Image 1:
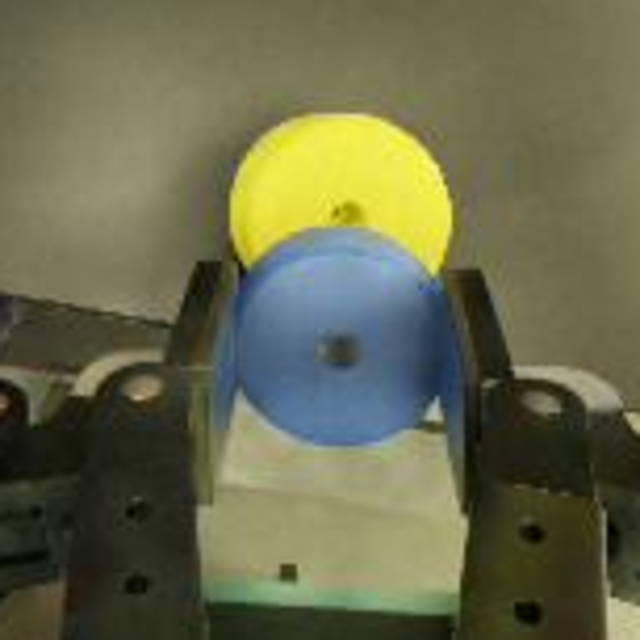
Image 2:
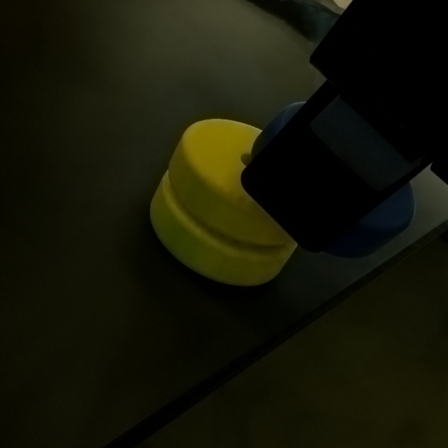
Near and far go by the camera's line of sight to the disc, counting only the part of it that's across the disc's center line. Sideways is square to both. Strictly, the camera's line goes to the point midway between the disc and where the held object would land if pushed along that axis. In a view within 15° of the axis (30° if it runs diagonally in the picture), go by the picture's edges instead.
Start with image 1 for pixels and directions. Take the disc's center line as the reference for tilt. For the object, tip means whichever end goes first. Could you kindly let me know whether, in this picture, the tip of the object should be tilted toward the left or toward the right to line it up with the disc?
The tip should be tilted toward the left.
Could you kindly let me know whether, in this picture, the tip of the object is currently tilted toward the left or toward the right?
The tip is tilted toward the right.
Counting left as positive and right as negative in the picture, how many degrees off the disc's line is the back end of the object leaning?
6°
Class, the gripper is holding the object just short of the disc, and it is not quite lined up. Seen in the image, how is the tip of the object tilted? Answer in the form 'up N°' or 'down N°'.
up 12°
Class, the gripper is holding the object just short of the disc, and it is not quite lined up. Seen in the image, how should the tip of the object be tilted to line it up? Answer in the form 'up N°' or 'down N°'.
down 12°
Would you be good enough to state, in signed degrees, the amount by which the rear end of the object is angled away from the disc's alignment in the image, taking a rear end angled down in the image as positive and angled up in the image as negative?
+12°
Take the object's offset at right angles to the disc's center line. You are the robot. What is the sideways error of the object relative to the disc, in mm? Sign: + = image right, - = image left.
-2 mm
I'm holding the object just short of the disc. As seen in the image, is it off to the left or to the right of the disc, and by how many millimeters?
To the left, 2 mm
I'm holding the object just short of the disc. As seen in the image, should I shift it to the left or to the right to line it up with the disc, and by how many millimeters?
To the right, 2 mm
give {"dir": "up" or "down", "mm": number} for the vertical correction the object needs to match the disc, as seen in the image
{"dir": "up", "mm": 16}
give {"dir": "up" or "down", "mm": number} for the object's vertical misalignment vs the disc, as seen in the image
{"dir": "down", "mm": 16}
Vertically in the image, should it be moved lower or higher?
Higher
